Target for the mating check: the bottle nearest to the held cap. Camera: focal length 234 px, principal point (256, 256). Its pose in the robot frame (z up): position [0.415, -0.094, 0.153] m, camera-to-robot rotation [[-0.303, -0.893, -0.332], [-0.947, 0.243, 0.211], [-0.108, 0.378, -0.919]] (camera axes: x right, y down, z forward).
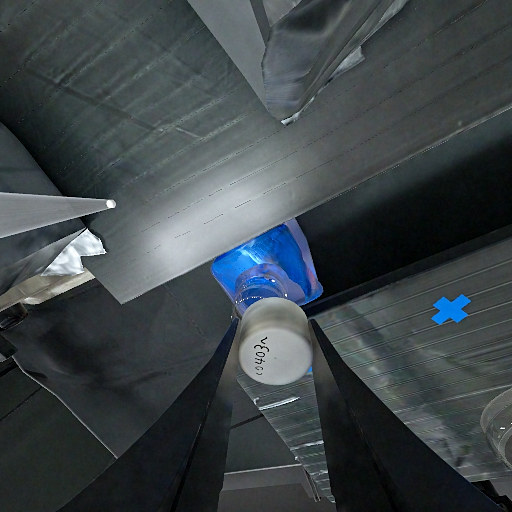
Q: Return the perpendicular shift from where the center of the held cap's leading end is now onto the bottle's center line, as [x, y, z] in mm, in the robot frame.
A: [3.1, 11.4, 0.0]
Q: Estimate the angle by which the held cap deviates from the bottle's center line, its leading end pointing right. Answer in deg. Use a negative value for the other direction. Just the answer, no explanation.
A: -3
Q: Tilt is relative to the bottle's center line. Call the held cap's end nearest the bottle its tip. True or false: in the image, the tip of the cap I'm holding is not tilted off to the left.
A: False
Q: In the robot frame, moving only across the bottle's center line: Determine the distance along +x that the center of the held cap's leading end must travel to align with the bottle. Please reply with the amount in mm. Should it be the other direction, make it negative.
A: 3.1
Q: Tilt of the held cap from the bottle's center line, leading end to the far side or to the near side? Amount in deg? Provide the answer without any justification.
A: far side, 2°
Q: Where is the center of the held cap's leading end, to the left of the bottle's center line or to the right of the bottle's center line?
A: right
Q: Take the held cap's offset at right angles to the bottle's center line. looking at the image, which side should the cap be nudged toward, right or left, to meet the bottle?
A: left
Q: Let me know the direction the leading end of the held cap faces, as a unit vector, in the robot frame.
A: [-0.01, 0.06, -1.00]
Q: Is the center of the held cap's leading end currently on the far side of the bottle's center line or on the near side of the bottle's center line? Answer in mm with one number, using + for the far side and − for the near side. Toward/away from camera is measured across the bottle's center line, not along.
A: -1.5
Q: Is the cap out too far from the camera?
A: No
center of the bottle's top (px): (256, 318)
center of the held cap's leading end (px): (274, 326)
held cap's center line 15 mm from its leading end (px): (274, 343)
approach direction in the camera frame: [0.11, -0.38, 0.92]
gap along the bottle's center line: 6.9 mm
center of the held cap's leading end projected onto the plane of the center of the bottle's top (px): (274, 319)
